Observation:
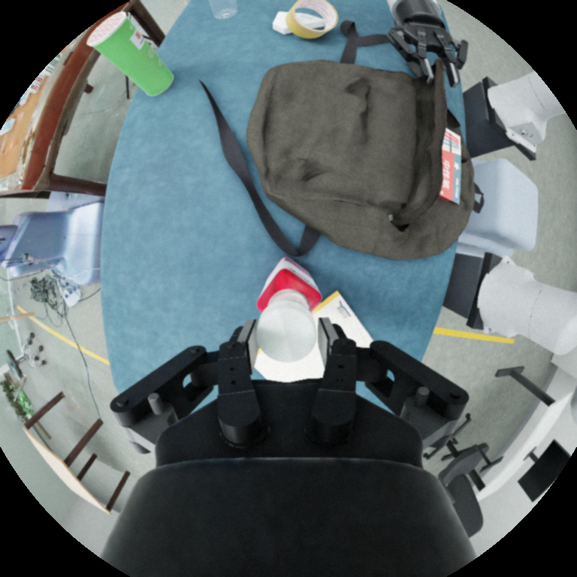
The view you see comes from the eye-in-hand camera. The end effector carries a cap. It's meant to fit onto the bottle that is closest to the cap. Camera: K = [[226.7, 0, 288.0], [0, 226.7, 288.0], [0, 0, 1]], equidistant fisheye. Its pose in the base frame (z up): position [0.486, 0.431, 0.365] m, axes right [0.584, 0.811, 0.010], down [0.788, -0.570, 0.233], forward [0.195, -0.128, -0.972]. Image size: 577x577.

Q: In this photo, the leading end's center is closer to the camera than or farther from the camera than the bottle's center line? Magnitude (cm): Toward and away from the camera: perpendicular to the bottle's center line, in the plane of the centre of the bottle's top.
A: 0.5 cm closer
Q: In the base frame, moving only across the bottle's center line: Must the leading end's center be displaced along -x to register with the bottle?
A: no
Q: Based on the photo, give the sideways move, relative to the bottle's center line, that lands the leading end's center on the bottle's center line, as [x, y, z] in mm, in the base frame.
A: [4.9, -1.2, 0.0]
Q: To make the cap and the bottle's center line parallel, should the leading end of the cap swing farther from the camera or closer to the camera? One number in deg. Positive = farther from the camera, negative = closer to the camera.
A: 0
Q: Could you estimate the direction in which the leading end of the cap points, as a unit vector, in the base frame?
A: [0.01, 0.01, -1.00]
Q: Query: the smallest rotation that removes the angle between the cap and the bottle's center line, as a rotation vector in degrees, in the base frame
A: [0, 1, 0]
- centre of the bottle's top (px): [289, 317]
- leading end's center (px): [286, 326]
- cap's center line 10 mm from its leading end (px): [286, 332]
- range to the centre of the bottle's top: 19.5 cm
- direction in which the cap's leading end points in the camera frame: [0.00, -0.23, 0.97]
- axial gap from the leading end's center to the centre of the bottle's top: 3.1 cm
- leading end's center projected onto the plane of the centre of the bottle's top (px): [286, 312]
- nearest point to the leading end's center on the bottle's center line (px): [289, 332]
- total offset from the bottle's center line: 0.5 cm
